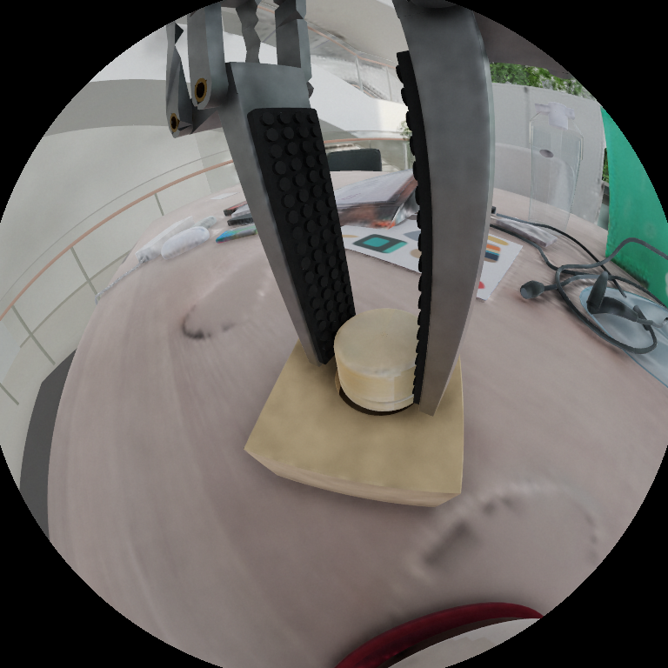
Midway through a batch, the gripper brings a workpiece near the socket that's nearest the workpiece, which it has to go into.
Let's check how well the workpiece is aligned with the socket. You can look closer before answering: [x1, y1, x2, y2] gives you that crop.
[310, 270, 520, 480]
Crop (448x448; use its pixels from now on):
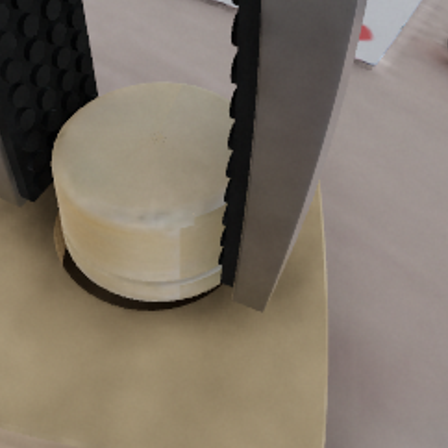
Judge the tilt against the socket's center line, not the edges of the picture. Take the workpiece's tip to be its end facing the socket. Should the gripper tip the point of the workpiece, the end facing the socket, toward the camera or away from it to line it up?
Away from it
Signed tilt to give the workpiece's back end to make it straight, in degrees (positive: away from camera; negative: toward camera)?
-3°
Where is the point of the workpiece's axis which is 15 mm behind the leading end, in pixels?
(156, 149)
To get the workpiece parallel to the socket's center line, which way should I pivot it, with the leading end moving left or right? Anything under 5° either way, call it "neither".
neither
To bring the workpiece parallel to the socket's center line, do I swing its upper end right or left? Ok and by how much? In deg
Right, 2°
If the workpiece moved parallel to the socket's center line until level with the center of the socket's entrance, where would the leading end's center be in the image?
(160, 226)
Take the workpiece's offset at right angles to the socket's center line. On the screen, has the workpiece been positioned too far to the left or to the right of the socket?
It has been positioned too far to the right.
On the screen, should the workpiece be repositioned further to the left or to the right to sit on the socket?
It should be repositioned further to the left.
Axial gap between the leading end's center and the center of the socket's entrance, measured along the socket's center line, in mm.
1.3 mm
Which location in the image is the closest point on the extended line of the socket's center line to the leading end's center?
(150, 219)
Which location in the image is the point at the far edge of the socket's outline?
(151, 154)
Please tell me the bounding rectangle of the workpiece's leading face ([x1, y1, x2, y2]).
[65, 156, 255, 303]
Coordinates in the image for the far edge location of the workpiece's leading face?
(159, 156)
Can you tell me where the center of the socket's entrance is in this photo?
(150, 224)
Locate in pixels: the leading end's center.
(160, 221)
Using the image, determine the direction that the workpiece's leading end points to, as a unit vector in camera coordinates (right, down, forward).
[0.18, 0.76, 0.62]
